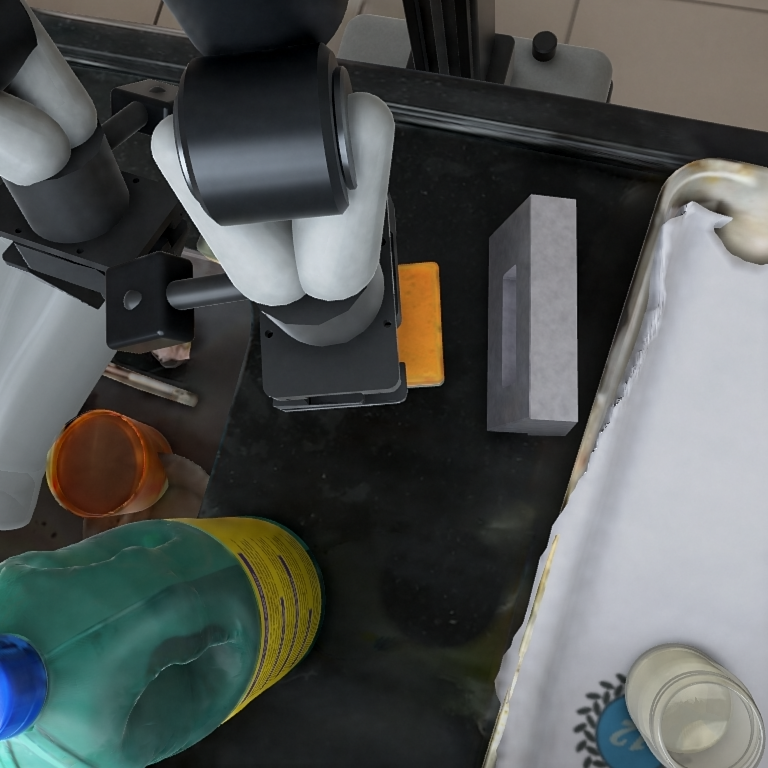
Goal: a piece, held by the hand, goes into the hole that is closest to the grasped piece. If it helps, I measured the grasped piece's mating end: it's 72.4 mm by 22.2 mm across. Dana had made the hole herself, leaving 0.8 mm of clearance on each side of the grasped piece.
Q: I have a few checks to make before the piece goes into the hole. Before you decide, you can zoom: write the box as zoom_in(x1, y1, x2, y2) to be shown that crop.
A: zoom_in(340, 210, 590, 460)
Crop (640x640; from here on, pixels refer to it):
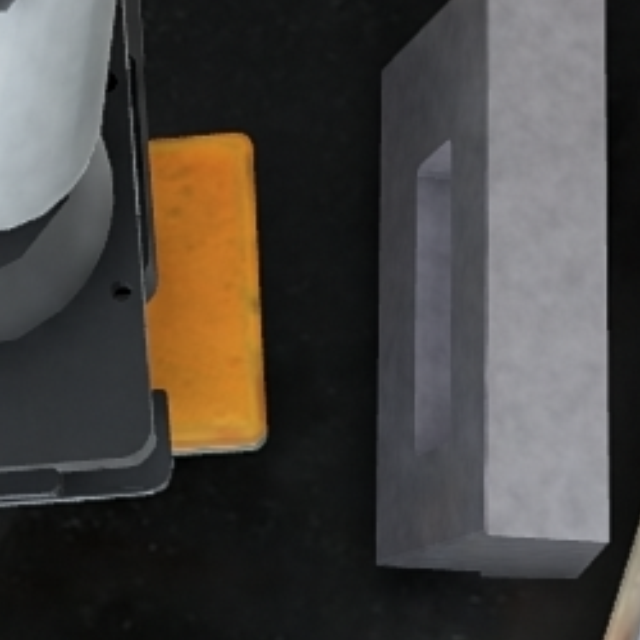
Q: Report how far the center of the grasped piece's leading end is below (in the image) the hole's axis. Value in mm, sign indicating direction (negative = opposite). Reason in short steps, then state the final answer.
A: Leading end at (260, 291), hole at (432, 299)
Gap along the axis ≈ 44.3 mm
Pushed straight in, it lands at (439, 306)
Its miss has a component of 6.2 px down in the image
Scale that way ≈ 4.18 px/mm
Offset = 6.2 / 4.18 = 1.5 mm
Answer: 1.5
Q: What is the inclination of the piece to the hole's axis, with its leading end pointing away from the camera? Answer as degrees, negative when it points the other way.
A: -14
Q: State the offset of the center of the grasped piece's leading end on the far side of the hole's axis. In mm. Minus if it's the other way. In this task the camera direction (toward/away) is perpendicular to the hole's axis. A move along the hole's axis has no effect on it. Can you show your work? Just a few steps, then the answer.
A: Leading end at (260, 291), hole at (432, 299)
Gap along the axis ≈ 44.3 mm
Pushed straight in, it lands at (439, 306)
Its miss has a component of 6.8 px towards the camera
Scale that way ≈ 1.44 px/mm
Offset = 6.8 / 1.44 = 4.7 mm
Answer: -4.7
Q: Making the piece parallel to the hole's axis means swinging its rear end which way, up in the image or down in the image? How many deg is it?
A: up, 8 degrees
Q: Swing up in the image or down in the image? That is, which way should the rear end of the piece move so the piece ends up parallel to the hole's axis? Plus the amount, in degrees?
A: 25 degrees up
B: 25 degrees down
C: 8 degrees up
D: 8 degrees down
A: C
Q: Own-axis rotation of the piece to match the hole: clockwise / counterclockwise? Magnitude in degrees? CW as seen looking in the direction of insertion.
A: counterclockwise, 1 degree
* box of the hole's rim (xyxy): [414, 136, 451, 457]
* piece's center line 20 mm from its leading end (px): (175, 296)
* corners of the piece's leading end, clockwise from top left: (251, 133), (268, 432), (268, 446), (252, 159)
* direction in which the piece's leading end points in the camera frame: [1.00, -0.05, -0.07]
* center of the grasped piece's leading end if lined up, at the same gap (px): (255, 284)
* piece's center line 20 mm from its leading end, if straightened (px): (177, 284)
